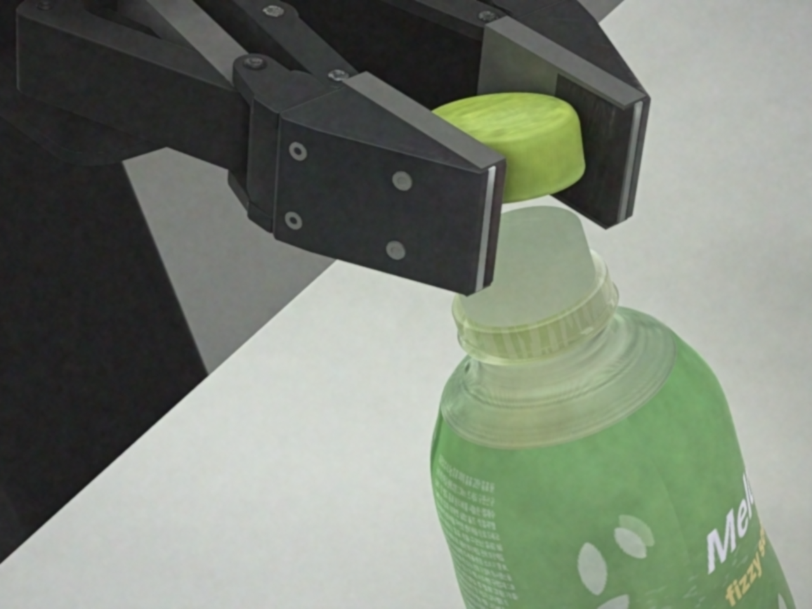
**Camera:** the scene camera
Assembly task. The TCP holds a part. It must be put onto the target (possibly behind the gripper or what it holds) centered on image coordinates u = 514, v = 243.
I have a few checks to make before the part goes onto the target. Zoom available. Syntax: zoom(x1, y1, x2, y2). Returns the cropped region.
zoom(370, 30, 700, 360)
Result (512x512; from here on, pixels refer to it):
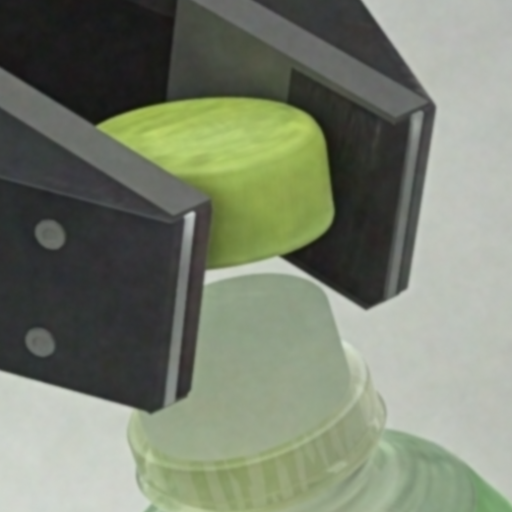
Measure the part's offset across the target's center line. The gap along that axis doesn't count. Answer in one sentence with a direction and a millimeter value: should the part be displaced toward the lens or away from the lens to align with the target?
It should be displaced 1 mm toward the lens.
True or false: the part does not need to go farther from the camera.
True
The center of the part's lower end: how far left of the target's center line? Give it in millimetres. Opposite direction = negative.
-1
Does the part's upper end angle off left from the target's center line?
no
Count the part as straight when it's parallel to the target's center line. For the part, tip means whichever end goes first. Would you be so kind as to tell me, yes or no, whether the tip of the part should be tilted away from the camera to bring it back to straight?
Yes
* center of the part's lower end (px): (203, 227)
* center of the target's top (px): (224, 331)
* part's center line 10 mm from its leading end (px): (195, 146)
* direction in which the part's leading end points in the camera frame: [0.12, 0.92, 0.37]
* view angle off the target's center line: 61°
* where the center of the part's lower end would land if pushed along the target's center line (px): (234, 324)
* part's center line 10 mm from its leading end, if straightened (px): (180, 154)
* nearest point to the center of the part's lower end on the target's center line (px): (193, 234)
